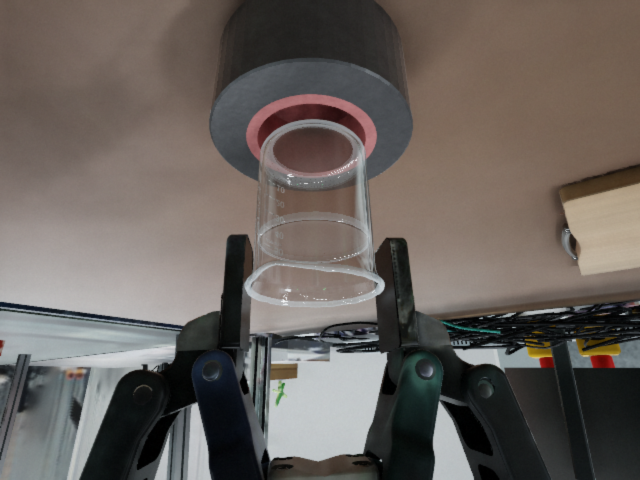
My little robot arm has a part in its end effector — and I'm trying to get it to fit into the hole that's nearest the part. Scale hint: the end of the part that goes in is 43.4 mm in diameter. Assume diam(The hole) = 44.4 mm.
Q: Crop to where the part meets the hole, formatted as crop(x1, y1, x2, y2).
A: crop(130, 40, 480, 390)
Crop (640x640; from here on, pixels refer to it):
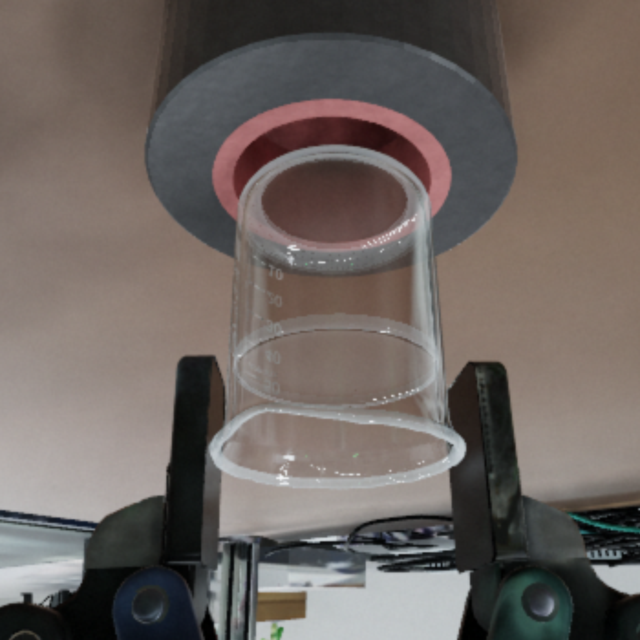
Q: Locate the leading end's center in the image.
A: (334, 202)
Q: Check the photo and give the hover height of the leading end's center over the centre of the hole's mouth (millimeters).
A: 2.3 mm
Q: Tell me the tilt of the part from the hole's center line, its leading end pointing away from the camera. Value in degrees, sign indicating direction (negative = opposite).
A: 1
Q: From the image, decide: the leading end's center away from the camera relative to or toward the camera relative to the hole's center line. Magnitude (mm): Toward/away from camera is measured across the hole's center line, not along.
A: Away, 2.0 mm
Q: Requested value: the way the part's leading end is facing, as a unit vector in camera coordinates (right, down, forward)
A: [-0.02, -0.92, 0.40]
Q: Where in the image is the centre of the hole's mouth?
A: (332, 188)
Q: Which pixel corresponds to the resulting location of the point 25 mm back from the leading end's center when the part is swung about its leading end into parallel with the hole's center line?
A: (335, 299)
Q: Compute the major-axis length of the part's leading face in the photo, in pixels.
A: 177 px
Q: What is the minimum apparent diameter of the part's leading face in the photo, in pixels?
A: 112 px
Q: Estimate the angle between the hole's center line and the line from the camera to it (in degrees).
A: 53°
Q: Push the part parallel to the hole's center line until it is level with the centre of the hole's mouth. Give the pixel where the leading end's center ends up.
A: (334, 193)
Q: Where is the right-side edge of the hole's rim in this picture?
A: (430, 188)
